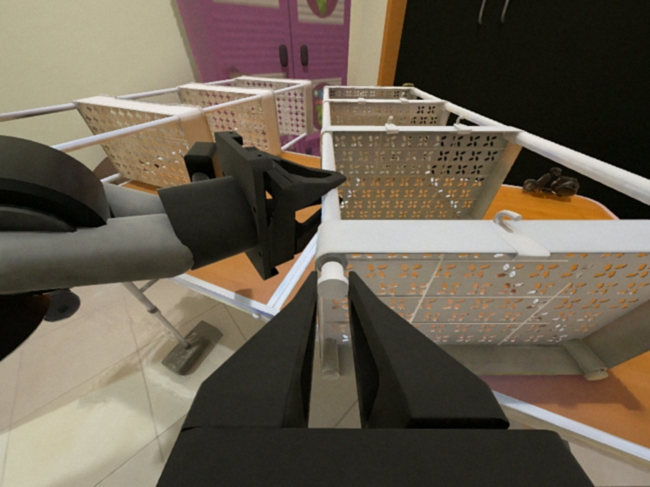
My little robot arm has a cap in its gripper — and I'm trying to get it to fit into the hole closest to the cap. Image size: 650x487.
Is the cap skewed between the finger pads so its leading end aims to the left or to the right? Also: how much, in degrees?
0°
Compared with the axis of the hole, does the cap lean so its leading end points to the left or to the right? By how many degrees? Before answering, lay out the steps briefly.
Leading end at (332, 268)
10 mm back along its center line: (332, 281)
If it were straight, that would be at (332, 281)
The difference has a component of 0.1 px to the left
At about 1.77 px/mm, that's 0.1 / 1.77 = 0.1 mm
Its rear end leans asin(0.1 / 10) = 1° that way, so its leading end points to the right
Answer: 1° right
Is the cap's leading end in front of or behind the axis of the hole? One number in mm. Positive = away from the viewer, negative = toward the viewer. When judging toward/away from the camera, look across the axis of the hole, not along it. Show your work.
Leading end at (332, 268), hole at (331, 265)
Gap along the axis ≈ 0.7 mm
Pushed straight in, it lands at (332, 267)
Its miss has a component of 2.5 px away from the viewer
Scale that way ≈ 1.13 px/mm
Offset = 2.5 / 1.13 = 2.2 mm
Answer: 2.2
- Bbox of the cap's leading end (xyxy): [321, 260, 343, 275]
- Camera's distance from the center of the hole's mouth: 13.0 cm
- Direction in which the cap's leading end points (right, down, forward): [0.00, -0.65, 0.76]
